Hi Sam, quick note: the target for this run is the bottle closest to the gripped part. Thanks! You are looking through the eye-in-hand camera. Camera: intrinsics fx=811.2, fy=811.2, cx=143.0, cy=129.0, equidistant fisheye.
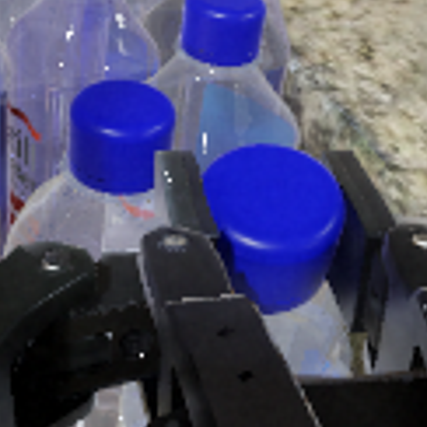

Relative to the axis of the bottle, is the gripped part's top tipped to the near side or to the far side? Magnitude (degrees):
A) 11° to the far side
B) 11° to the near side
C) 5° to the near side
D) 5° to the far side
B
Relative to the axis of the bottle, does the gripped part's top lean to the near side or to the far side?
near side
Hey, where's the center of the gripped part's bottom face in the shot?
(258, 255)
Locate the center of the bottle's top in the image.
(300, 287)
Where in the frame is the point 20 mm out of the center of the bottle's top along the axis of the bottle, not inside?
(321, 215)
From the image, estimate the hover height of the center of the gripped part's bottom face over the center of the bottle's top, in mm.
7.4 mm
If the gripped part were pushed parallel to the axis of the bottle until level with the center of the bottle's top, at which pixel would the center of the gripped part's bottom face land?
(252, 281)
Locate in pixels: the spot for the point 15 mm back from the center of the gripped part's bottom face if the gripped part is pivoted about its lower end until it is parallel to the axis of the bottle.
(272, 199)
